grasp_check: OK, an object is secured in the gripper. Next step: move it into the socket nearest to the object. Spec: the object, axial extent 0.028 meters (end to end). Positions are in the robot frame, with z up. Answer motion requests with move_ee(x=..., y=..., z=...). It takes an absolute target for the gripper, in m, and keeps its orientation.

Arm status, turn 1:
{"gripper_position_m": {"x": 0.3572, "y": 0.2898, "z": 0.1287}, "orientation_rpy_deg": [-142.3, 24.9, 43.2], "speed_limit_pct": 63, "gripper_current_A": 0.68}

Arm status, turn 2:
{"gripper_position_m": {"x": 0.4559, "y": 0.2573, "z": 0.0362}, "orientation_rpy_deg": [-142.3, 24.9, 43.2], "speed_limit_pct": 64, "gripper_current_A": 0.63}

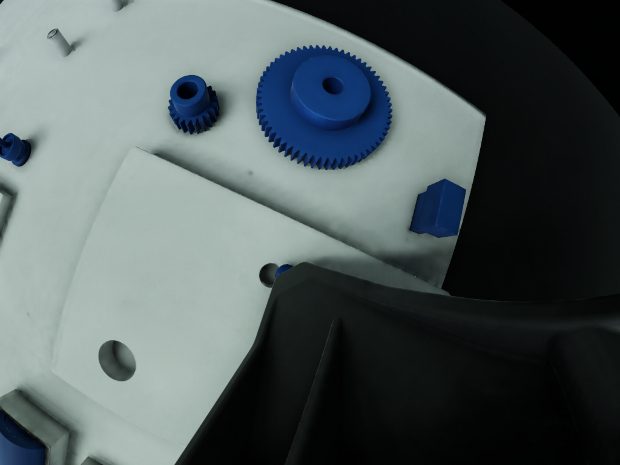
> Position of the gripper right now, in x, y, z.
{"x": 0.4559, "y": 0.2573, "z": 0.0362}

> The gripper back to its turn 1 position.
move_ee(x=0.3572, y=0.2898, z=0.1287)
